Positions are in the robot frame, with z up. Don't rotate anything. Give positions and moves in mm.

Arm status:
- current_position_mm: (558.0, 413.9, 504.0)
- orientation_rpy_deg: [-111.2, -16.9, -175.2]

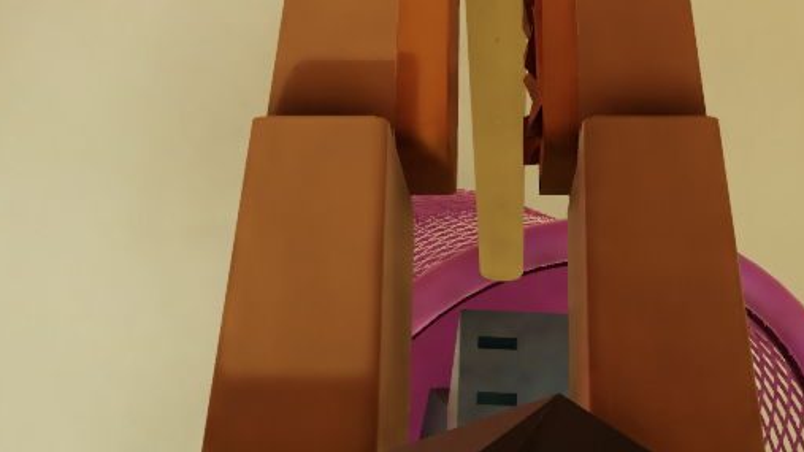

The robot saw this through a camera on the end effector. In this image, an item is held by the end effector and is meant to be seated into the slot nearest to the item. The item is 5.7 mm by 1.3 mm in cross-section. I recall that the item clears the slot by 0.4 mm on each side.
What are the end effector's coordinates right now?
(558.0, 413.9, 504.0)

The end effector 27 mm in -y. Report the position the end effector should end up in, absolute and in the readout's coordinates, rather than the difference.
(558.0, 386.9, 504.0)
